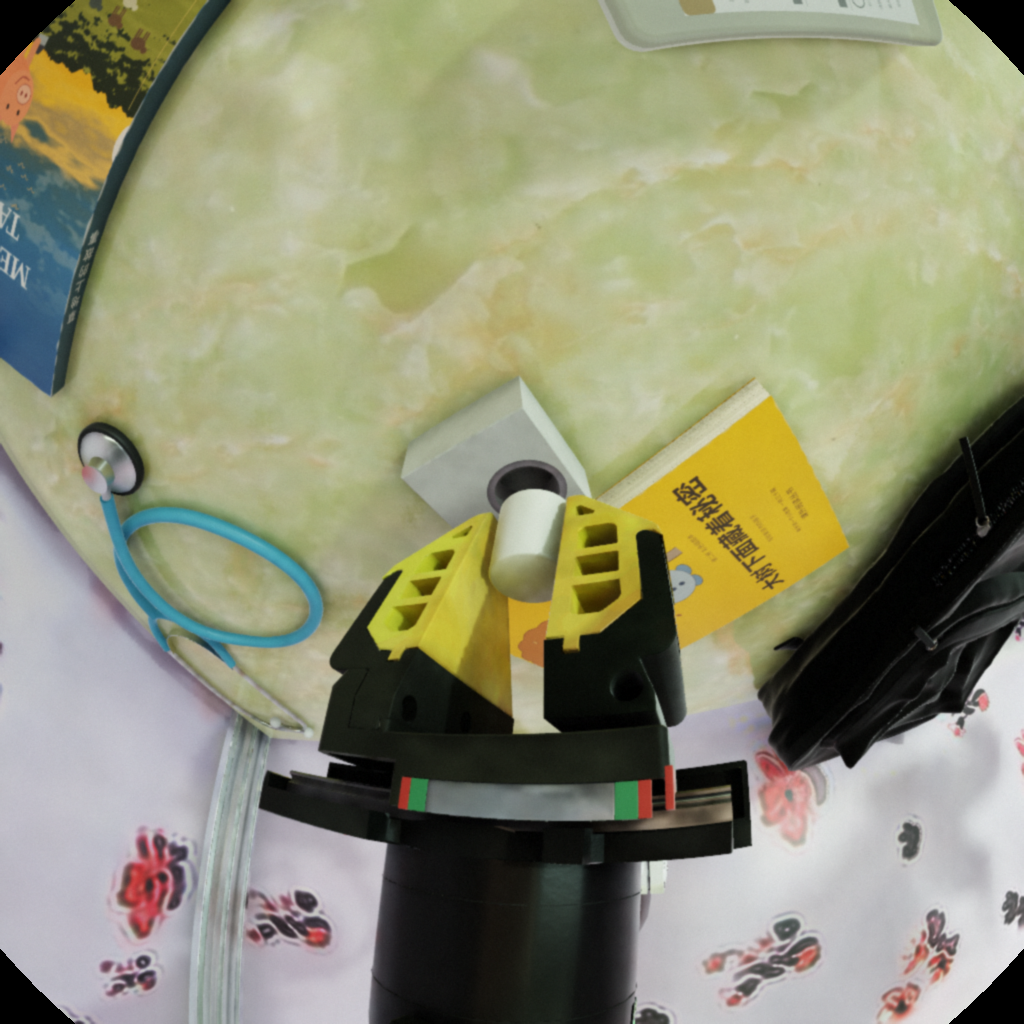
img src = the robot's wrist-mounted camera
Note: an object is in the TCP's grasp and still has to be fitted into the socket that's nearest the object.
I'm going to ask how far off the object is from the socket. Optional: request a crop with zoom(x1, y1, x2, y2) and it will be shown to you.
zoom(330, 370, 620, 660)
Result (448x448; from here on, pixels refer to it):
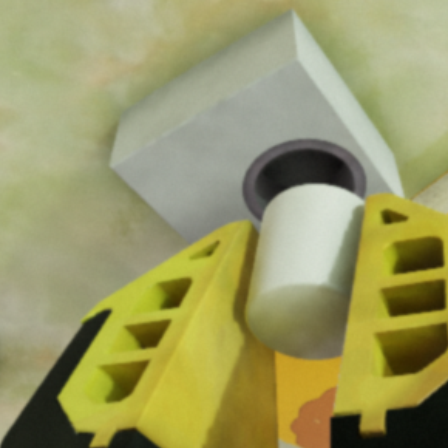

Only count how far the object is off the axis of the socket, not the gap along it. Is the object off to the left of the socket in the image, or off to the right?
It's off to the right.

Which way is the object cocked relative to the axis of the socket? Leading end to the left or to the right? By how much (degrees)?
9° right

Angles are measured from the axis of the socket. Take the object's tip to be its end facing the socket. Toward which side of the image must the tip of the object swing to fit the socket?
Left

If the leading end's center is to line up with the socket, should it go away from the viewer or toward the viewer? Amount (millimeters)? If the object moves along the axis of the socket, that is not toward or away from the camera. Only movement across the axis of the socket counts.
14.5 mm away

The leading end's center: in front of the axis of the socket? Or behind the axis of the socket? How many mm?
14.5 mm in front

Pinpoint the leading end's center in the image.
(319, 227)

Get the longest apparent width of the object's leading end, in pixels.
114

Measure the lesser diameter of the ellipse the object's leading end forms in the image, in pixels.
82

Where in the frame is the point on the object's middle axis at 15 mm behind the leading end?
(313, 281)

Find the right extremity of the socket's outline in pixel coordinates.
(354, 183)

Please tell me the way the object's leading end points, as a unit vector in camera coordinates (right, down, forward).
[0.11, -0.69, 0.72]

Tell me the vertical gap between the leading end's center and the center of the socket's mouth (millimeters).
29.6

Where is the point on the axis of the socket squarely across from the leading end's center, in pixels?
(313, 275)

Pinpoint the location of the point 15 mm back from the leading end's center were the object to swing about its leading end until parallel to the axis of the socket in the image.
(325, 280)
